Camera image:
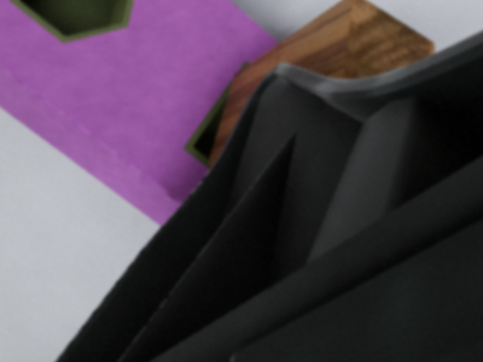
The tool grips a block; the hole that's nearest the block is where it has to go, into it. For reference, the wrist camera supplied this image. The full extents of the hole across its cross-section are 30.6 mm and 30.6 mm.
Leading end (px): [262, 134]
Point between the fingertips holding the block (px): [337, 87]
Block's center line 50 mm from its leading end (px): [370, 79]
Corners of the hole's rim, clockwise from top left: [247, 68], [315, 125], [273, 210], [192, 146]
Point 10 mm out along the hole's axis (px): [275, 126]
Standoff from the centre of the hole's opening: 1.4 mm
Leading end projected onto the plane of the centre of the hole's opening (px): [259, 135]
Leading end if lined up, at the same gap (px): [261, 133]

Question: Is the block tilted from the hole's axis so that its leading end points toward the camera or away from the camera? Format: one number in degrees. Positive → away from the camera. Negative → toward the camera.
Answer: -4

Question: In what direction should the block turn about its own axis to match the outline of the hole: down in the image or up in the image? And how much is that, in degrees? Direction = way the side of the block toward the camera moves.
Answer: Up, 17 degrees

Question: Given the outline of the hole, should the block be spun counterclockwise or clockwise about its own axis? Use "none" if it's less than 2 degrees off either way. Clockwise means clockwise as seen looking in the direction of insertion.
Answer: Clockwise

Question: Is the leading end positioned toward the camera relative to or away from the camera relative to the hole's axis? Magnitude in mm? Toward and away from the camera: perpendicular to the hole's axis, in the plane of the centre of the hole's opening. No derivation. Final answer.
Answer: 0.0 mm
